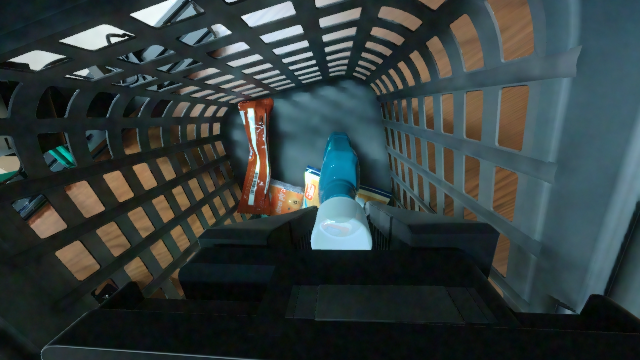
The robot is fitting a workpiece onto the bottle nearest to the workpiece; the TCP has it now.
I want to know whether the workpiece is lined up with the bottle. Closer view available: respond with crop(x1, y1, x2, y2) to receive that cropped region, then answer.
crop(290, 130, 410, 250)
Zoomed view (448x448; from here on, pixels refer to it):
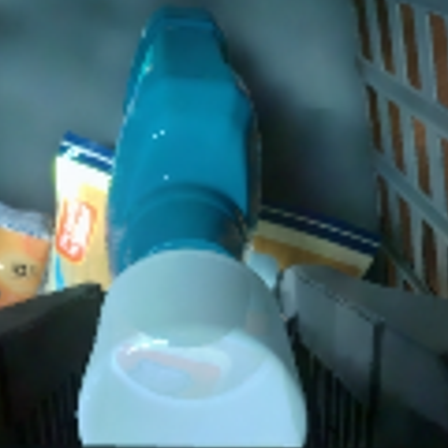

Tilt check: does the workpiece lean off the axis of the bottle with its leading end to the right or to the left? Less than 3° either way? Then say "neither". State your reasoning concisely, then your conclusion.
Leading end at (188, 330)
20 mm back along its center line: (190, 401)
If it were straight, that would be at (192, 401)
The difference has a component of 2.0 px to the left
At about 6.58 px/mm, that's 2.0 / 6.58 = 0.3 mm
Its back end leans asin(0.3 / 20) = 1° that way, so its leading end points to the right
So: neither

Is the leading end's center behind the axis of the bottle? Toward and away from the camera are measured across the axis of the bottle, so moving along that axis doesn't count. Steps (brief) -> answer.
Leading end at (188, 330), bottle at (186, 297)
Gap along the axis ≈ 20.4 mm
Pushed straight on, it lands at (185, 275)
Its miss has a component of 22.2 px toward the viewer
Scale that way ≈ 4.32 px/mm
Offset = 22.2 / 4.32 = 5.1 mm
So: no
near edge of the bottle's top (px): (183, 240)
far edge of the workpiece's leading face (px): (192, 406)
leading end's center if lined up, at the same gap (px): (189, 354)
